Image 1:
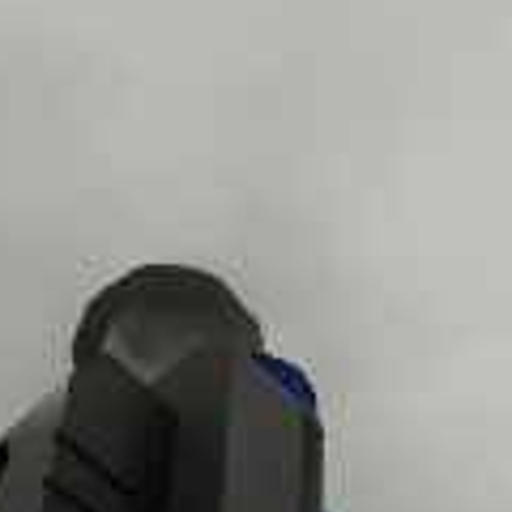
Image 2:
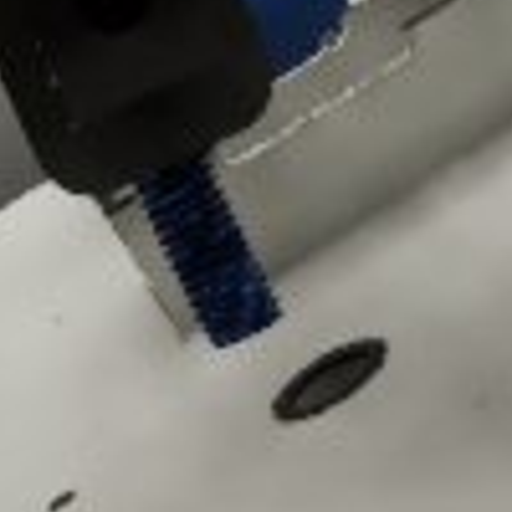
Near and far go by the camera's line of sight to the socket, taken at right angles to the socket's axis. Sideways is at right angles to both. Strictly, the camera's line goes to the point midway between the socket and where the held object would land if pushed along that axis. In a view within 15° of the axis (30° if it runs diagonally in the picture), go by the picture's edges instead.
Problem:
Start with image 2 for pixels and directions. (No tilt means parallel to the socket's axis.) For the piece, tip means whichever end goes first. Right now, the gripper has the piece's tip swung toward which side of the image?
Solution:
Left

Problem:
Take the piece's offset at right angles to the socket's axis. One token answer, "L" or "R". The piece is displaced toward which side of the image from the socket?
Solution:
L

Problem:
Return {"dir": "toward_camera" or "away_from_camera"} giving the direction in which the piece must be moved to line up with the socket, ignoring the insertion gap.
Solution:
{"dir": "toward_camera"}

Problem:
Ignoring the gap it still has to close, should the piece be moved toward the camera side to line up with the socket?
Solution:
Yes

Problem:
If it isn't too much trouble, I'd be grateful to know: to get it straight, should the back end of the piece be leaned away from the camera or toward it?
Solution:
Toward

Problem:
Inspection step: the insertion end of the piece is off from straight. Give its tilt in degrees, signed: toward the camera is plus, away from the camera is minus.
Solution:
6°
